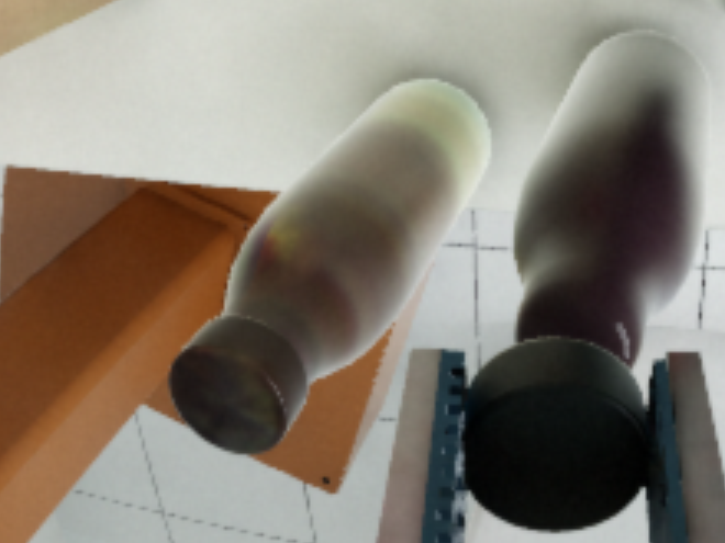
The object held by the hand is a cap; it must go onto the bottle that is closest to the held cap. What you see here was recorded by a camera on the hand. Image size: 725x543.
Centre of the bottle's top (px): (573, 355)
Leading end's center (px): (554, 411)
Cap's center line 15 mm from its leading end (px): (555, 465)
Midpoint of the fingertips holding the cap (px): (554, 400)
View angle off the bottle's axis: 34 degrees
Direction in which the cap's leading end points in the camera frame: [-0.04, -0.38, 0.92]
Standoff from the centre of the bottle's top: 27.9 mm
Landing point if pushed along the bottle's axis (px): (577, 329)
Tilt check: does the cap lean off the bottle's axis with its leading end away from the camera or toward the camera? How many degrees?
Away, 3 degrees
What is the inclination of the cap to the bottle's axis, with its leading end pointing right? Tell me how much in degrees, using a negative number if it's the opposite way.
-9
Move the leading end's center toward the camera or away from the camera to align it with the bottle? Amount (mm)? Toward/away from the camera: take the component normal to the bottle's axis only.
Away, 6.5 mm
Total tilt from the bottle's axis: 10 degrees
